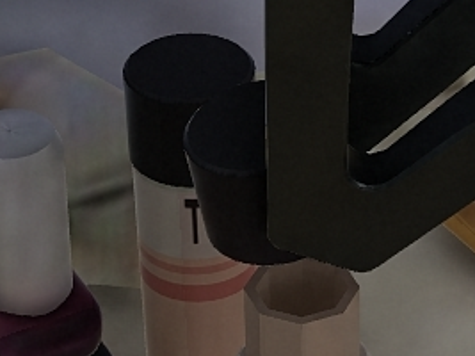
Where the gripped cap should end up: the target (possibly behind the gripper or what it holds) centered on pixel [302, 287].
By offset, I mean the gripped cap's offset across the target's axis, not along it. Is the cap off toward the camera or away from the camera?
away from the camera

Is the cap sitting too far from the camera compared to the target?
Yes

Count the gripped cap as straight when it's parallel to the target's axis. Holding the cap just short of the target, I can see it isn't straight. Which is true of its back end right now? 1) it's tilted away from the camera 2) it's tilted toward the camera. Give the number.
2

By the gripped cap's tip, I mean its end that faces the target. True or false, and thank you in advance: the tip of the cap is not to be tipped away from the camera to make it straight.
True

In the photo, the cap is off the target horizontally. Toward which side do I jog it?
The right side

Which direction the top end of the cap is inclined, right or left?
It is inclined to the left.

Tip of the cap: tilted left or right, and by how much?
Right by 9°
